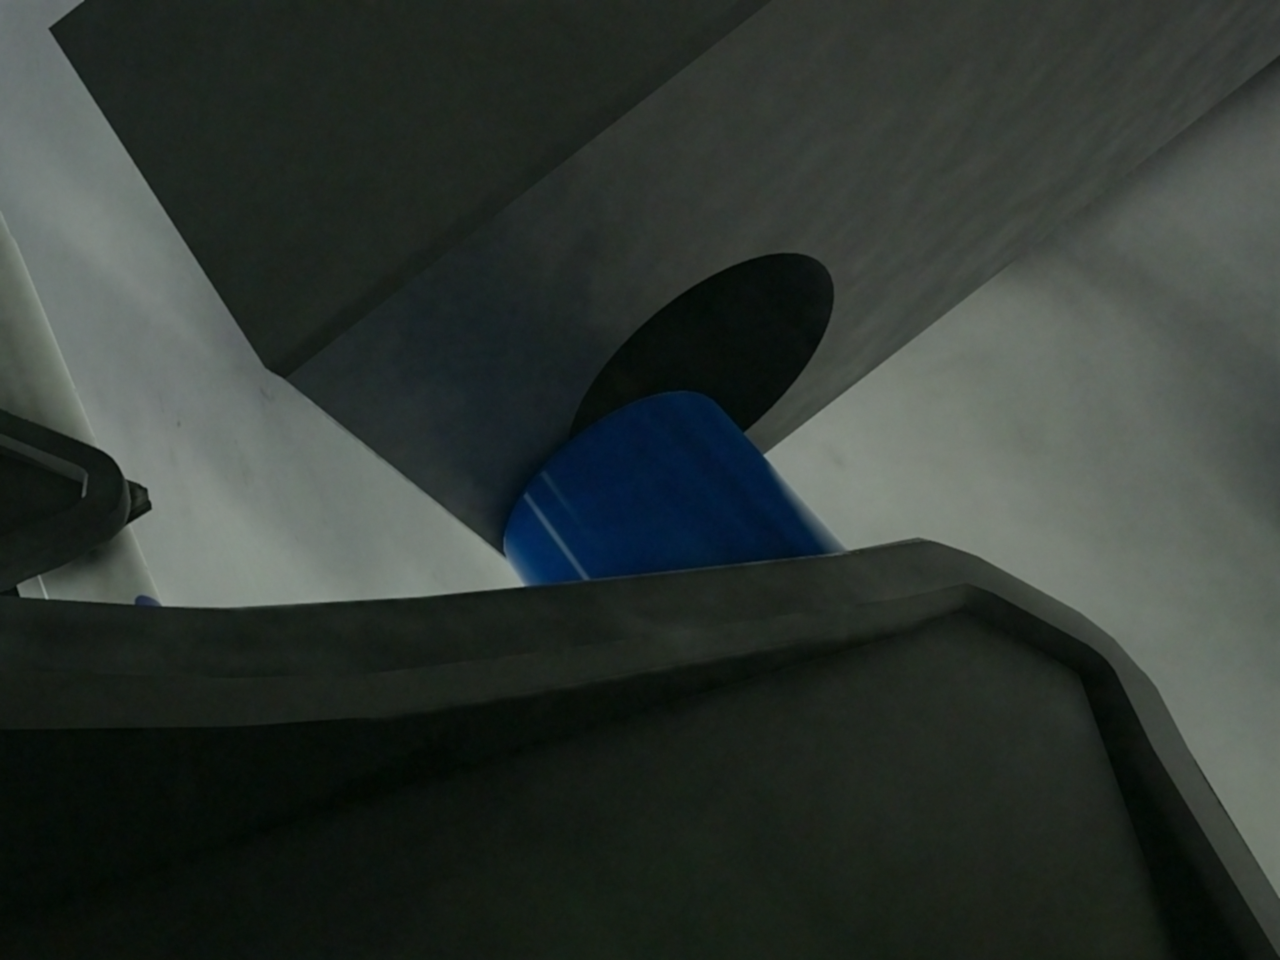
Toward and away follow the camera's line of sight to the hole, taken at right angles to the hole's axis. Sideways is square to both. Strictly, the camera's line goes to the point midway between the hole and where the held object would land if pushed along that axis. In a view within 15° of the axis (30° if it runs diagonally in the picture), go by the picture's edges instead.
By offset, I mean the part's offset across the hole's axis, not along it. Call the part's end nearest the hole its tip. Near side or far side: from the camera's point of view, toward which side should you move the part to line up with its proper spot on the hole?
Near side
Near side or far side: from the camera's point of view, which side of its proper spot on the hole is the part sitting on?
Far side
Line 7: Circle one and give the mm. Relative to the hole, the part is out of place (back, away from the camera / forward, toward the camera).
Back, away from the camera, 2.6 mm
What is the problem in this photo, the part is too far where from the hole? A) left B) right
A
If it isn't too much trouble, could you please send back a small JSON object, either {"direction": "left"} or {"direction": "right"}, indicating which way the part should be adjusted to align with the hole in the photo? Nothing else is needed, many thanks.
{"direction": "right"}
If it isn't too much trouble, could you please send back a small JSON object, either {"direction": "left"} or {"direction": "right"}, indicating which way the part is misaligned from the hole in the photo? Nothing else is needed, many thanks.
{"direction": "left"}
